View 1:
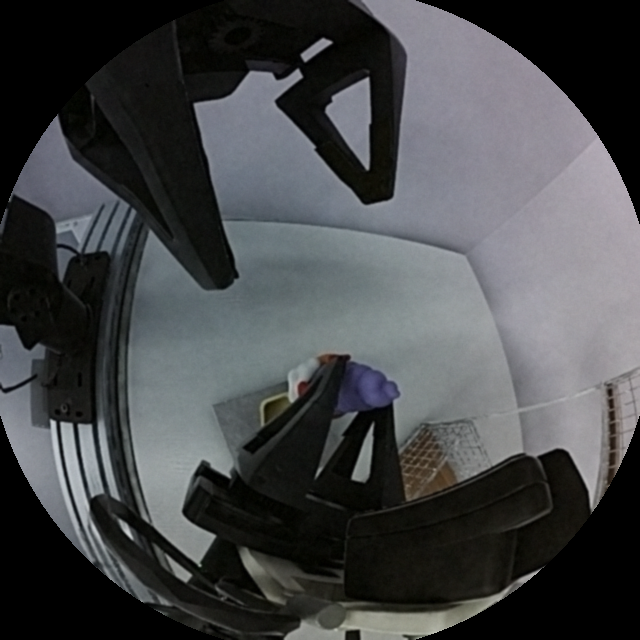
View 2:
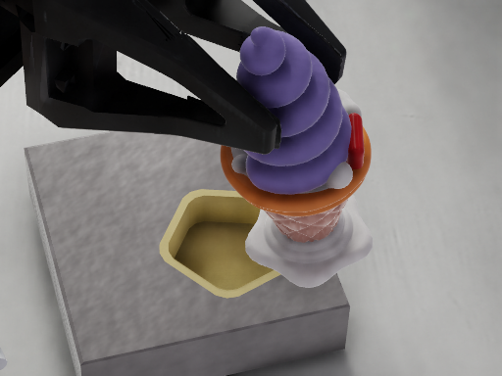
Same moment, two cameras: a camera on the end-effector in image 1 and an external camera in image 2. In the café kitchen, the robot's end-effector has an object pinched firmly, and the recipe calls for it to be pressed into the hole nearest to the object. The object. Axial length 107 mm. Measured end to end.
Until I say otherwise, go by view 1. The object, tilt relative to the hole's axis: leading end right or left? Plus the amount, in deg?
Left, 1°

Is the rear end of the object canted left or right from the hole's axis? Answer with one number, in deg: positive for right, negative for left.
1

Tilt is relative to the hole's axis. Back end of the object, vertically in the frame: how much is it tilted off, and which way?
8°, down

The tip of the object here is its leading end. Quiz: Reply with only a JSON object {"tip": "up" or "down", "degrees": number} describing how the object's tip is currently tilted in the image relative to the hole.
{"tip": "up", "degrees": 8}

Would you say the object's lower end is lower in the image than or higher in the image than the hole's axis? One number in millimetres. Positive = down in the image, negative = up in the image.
-28.8

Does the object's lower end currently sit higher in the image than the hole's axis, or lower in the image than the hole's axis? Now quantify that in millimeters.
Higher, 28.8 mm
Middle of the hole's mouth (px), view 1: (284, 417)
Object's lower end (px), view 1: (309, 385)
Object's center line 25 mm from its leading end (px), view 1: (319, 385)
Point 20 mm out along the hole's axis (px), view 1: (288, 417)
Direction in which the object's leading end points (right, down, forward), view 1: [-0.35, 0.26, 0.90]
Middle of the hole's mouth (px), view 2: (229, 239)
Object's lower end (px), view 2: (309, 236)
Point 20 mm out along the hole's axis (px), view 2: (230, 203)
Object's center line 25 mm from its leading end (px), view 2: (302, 188)
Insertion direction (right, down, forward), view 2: [-0.03, 0.65, 0.76]
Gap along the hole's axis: 27.1 mm
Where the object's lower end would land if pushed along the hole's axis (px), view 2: (304, 284)
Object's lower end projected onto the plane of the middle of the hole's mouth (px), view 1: (301, 389)

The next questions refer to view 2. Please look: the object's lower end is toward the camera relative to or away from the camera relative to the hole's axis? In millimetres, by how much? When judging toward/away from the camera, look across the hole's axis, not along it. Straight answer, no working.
Toward, 18.5 mm

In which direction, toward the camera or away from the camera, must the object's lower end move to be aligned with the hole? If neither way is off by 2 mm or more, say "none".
Away

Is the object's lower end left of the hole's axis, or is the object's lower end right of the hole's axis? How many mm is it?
Right, 27.4 mm
